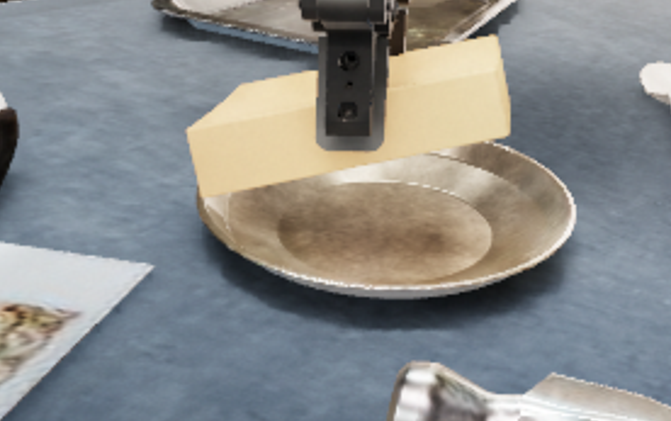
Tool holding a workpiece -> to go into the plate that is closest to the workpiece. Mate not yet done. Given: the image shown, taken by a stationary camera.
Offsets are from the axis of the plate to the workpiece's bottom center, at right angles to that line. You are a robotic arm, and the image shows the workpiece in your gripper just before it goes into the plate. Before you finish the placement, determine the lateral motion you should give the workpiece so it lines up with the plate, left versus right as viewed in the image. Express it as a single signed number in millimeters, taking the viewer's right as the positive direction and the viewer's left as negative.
+10.4 mm
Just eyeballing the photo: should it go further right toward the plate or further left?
It should go further right.
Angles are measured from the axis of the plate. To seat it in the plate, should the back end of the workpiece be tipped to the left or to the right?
right
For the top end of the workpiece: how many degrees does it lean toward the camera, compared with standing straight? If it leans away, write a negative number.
-7°
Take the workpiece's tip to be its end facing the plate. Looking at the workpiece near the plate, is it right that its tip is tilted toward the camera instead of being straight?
Yes
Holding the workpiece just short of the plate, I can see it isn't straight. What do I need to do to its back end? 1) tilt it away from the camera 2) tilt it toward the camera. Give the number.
2
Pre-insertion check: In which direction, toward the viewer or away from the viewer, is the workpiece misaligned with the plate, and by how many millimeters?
Toward the viewer, 6.3 mm
